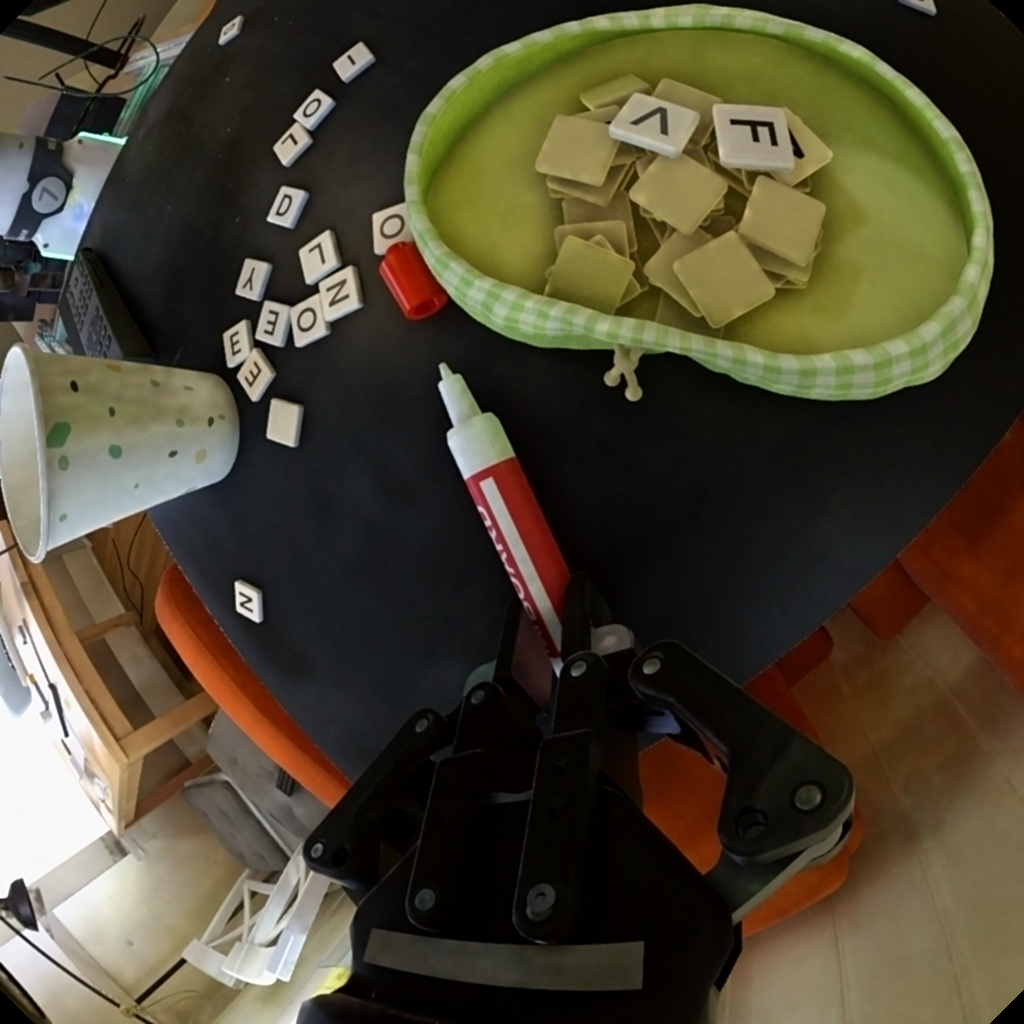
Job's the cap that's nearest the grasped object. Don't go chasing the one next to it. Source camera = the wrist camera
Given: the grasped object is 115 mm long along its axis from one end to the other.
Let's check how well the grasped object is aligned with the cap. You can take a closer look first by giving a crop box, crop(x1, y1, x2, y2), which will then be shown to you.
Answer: crop(330, 290, 540, 500)
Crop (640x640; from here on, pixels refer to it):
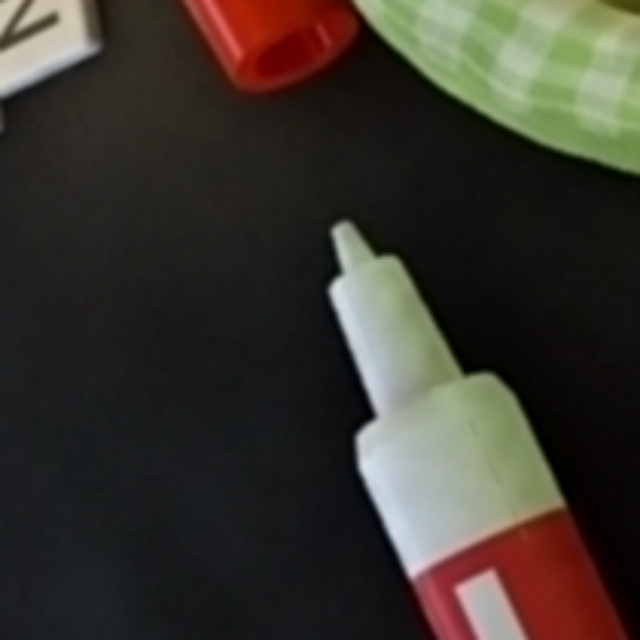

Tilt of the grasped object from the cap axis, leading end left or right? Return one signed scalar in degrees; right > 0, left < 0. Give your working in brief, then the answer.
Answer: Leading end at (340,225)
30 mm back along its center line: (456,473)
If it were straight, that would be at (466,468)
The difference has a component of 11.4 px left
At about 9.56 px/mm, that's 11.4 / 9.56 = 1.2 mm
Its tail end leans asin(1.2 / 30) = 2° that way, so its leading end points right
So: +2

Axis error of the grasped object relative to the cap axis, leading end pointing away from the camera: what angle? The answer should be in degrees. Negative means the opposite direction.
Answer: 0

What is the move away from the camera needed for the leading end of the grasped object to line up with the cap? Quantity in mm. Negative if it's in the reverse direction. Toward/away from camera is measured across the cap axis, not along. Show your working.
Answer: Leading end at (340,225), cap at (296,51)
Gap along the axis ≈ 24.2 mm
Pushed straight in, it lands at (248,46)
Its miss has a component of 26.5 px towards the camera
Scale that way ≈ 3.56 px/mm
Offset = 26.5 / 3.56 = 7.4 mm
So: +7.4
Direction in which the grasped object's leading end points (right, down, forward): [-0.42, -0.91, -0.03]
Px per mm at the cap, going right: 8.6
